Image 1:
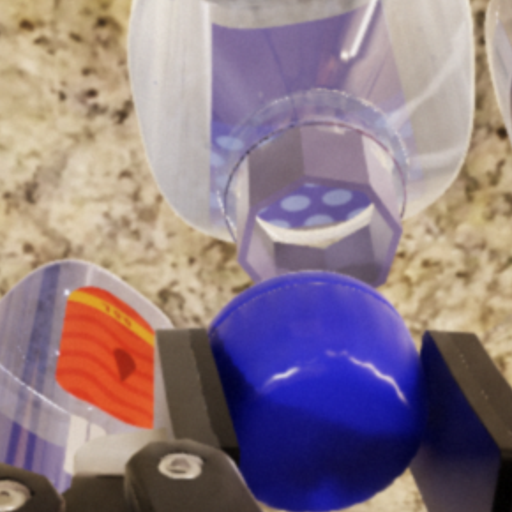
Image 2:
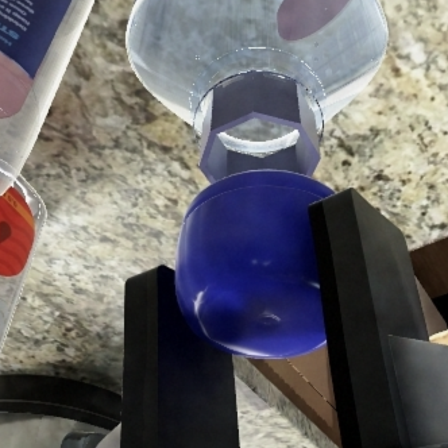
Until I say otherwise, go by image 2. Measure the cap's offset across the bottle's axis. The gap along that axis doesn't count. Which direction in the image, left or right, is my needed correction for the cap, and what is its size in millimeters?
Left, 1.5 mm
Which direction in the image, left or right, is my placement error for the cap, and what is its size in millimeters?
Right, 1.5 mm
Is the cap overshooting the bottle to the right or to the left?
right
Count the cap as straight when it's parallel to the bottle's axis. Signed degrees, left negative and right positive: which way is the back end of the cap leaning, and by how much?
-2°
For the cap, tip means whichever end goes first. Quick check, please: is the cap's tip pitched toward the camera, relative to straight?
Yes
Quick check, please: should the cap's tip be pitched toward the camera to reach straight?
No
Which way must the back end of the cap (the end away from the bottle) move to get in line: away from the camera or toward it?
Toward it
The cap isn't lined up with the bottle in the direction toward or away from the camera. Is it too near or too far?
Too near
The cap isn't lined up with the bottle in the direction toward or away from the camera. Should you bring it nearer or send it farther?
Farther
